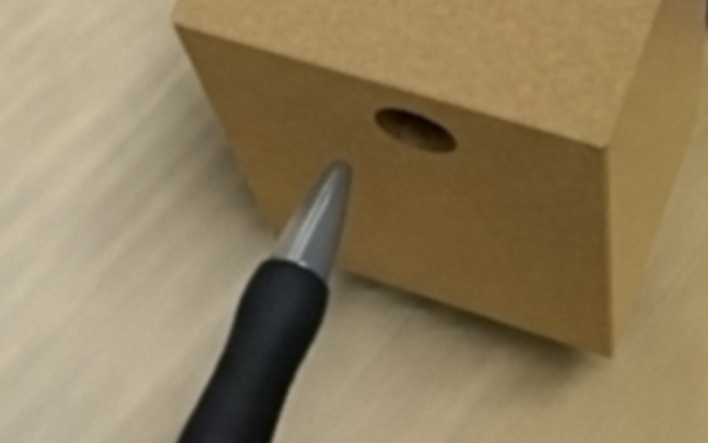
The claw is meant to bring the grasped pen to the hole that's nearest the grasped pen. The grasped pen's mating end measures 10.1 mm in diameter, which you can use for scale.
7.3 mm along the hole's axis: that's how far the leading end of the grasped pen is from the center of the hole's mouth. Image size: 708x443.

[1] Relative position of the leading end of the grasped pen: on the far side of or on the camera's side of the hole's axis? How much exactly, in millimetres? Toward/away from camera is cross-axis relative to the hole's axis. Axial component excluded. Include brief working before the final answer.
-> Leading end at (342, 164), hole at (415, 131)
Gap along the axis ≈ 7.3 mm
Pushed straight in, it lands at (363, 115)
Its miss has a component of 5.0 px away from the camera
Scale that way ≈ 2.91 px/mm
Offset = 5.0 / 2.91 = 1.7 mm
Answer: far side, 1.7 mm
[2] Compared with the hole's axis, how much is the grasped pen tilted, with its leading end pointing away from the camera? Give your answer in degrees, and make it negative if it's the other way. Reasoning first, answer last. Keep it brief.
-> If it were straight, the grasped pen would be seen about 70° from end-on
It's seen about 59° from end-on
Its back end leans 70 - 59 = 11° towards the camera, so its leading end points away from the camera
Answer: 11
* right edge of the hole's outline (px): (456, 148)
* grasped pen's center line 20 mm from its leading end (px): (287, 296)
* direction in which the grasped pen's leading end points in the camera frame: [0.37, -0.77, 0.52]
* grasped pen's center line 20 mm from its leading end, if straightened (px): (282, 307)
